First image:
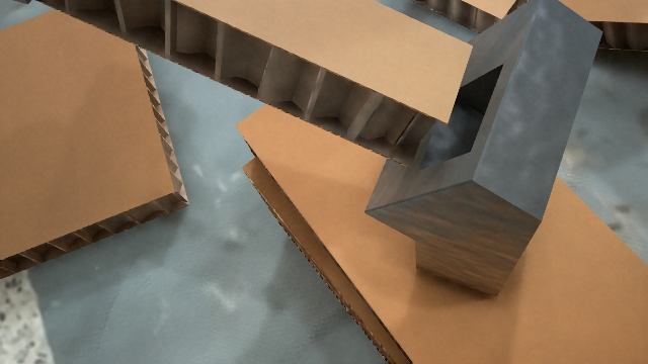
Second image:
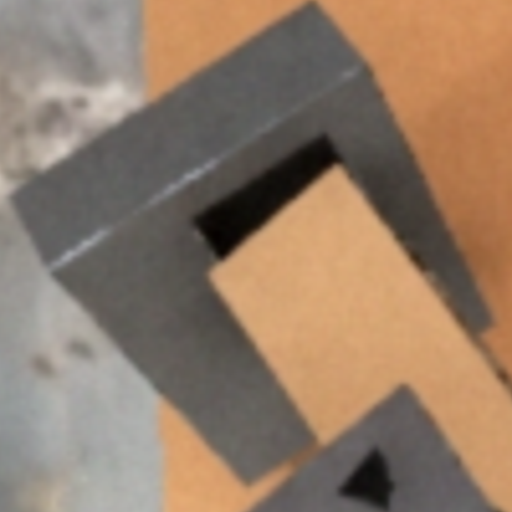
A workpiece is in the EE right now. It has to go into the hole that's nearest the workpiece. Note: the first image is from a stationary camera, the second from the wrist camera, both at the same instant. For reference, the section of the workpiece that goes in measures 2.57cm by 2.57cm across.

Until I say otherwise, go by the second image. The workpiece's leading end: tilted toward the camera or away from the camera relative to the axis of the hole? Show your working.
If it were straight, the workpiece would be seen about 41° from end-on
It's seen about 53° from end-on
Its tail end leans 53 - 41 = 12° away from the camera, so its leading end points toward the camera
=> toward

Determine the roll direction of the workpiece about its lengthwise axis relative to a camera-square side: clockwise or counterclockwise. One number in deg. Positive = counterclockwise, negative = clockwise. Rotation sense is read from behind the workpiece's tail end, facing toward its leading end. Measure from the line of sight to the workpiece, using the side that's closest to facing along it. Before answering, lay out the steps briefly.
Across its leading end, its midline runs from [251, 308] to [375, 204]
Square to the camera, that would run from [246, 303] to [379, 210]
So it's rolled about 8° counterclockwise
=> +8

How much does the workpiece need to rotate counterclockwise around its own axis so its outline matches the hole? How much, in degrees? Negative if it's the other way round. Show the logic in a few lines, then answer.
Across its leading end, its midline runs from [251, 308] to [375, 204]
Matched to the hole, that would run from [245, 302] to [380, 211]
So it's rolled about 10° counterclockwise
=> -10
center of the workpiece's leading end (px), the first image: [440, 109]
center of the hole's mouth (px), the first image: [458, 120]
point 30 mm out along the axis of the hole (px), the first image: [365, 62]
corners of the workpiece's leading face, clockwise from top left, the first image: [473, 46], [447, 123], [410, 168], [434, 98]
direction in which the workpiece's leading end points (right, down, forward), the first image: [0.91, 0.41, 0.04]
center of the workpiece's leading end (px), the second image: [313, 256]
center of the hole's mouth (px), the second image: [298, 234]
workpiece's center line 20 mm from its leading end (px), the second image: [376, 346]
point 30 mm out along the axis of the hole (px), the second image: [376, 347]
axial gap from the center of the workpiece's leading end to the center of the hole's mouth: 5.8 mm
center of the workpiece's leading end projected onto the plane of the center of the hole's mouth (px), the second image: [299, 236]
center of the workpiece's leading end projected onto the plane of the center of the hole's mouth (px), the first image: [458, 120]

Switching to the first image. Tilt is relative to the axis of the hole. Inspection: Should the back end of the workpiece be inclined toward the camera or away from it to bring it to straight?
The back end should be inclined 10° toward the camera.
